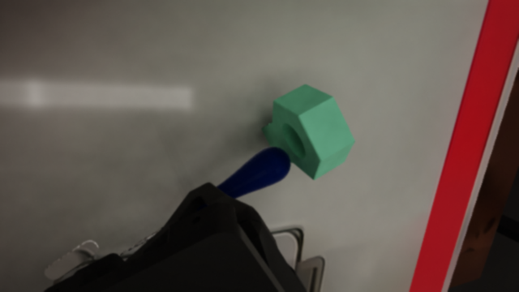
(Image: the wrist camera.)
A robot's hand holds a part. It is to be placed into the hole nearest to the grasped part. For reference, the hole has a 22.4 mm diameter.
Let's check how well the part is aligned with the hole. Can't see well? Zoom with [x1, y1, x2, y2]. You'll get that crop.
[170, 90, 350, 270]
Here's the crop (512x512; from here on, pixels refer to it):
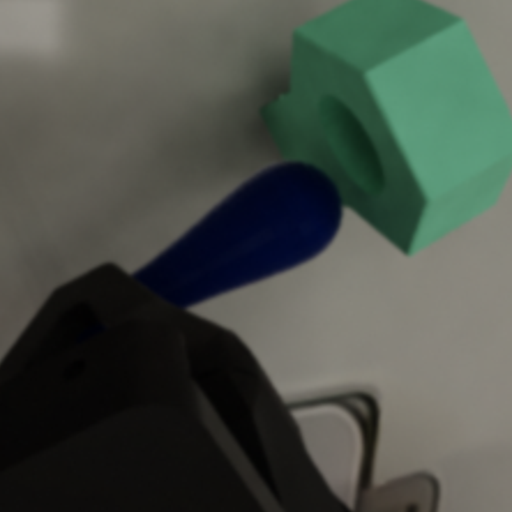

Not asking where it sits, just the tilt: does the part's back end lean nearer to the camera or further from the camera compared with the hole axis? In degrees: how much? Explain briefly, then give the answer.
If it were straight, the part would be seen about 72° from end-on
It's seen about 85° from end-on
Its back end leans 85 - 72 = 13° further from the camera, so its leading end points nearer to the camera
Answer: further, 13°

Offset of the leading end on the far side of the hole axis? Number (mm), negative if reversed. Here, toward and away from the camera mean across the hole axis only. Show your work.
Leading end at [335, 184], hole at [350, 145]
Gap along the axis ≈ 3.3 mm
Pushed straight in, it lands at [348, 177]
Its miss has a component of 17.6 px further from the camera
Scale that way ≈ 1.63 px/mm
Offset = 17.6 / 1.63 = 10.8 mm
Answer: 10.8

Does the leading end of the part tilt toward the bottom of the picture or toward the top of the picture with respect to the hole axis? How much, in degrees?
up, 1°

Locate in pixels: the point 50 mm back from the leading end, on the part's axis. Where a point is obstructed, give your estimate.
[127, 309]

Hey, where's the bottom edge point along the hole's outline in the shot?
[379, 195]

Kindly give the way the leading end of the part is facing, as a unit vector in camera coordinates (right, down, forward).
[0.86, -0.51, 0.03]

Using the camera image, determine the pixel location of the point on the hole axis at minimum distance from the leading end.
[336, 153]
